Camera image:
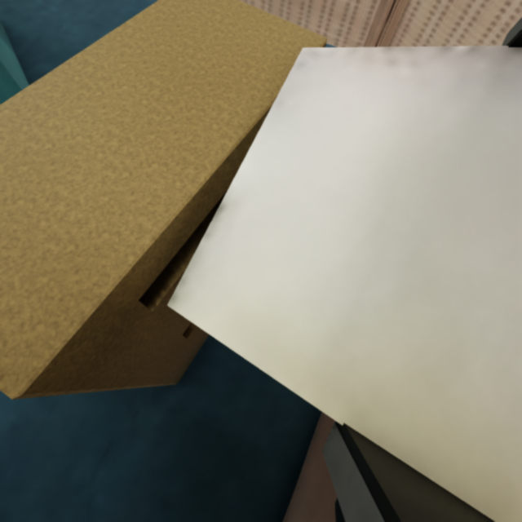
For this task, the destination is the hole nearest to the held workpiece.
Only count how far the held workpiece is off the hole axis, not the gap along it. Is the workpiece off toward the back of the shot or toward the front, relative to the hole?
Toward the front
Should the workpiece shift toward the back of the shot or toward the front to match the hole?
Toward the back
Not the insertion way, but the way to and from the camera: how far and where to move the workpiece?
13.3 mm farther from the camera
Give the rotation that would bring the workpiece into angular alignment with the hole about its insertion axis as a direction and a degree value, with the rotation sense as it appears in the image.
clockwise 18 deg
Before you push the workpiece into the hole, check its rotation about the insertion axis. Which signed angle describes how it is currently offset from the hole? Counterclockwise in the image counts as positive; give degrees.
+18°
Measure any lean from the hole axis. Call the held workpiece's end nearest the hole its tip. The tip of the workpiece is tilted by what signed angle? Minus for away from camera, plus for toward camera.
-18°
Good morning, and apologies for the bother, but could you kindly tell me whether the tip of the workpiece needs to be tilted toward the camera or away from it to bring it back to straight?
Toward
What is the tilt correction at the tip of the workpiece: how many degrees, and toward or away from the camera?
18° toward the camera
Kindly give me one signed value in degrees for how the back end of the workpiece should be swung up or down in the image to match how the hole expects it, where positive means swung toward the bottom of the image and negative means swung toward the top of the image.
+9°
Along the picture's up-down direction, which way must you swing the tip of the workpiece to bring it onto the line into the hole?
Upward
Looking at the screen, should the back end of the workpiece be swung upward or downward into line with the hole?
downward
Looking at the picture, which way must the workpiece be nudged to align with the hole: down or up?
Down
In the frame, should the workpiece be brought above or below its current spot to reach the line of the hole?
Below
